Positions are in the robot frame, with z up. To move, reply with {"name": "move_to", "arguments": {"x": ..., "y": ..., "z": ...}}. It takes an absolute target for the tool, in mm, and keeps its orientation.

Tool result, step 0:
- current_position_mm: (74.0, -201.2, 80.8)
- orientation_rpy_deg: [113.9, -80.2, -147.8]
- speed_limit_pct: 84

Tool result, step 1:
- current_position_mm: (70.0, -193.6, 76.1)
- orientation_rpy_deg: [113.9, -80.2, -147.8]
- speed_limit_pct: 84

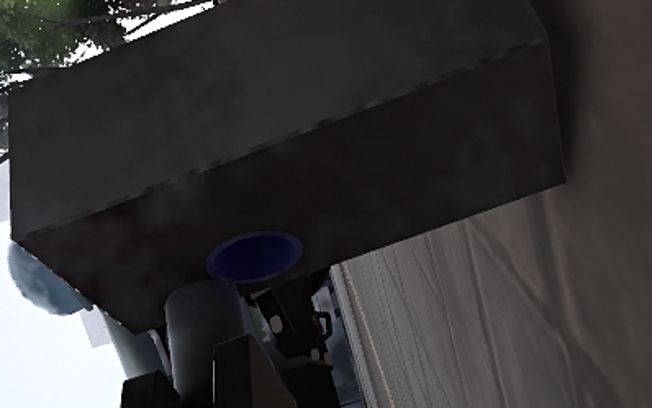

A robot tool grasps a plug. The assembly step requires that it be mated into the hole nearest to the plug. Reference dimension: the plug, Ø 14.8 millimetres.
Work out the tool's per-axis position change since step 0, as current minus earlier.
(-4.0, 7.6, -4.7)

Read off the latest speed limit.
84%
